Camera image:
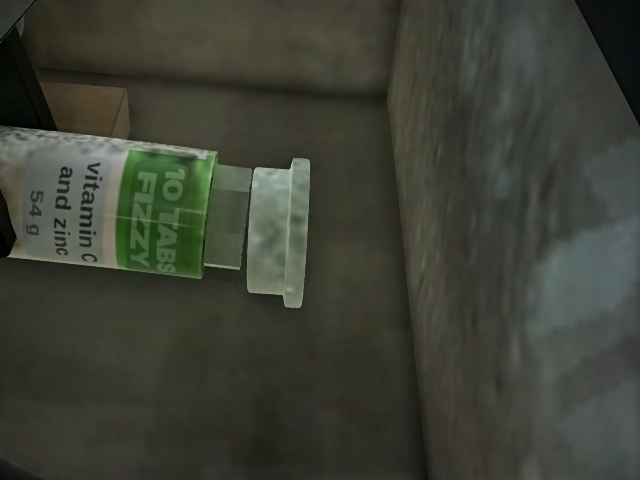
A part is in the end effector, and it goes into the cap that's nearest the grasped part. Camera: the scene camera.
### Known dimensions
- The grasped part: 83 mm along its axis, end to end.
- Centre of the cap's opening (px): [252, 230]
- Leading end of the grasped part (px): [245, 220]
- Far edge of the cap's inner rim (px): [255, 229]
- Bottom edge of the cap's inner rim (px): [249, 289]
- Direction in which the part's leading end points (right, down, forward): [0.99, 0.12, 0.10]
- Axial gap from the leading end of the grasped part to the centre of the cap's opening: 0.0015 m
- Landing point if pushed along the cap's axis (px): [252, 220]
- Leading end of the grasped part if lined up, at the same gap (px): [245, 229]
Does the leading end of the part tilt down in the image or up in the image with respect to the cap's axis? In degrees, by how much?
Down, 3.8°
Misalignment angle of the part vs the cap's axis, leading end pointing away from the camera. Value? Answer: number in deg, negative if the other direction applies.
+3.3
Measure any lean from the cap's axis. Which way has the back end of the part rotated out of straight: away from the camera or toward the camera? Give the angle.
Toward the camera, 3.3°
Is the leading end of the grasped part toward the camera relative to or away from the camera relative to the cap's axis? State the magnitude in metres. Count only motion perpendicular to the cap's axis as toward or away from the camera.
Unclear from this view: probably between 0.0030 m toward and 0.0150 m away. A closer look or another angle would help.
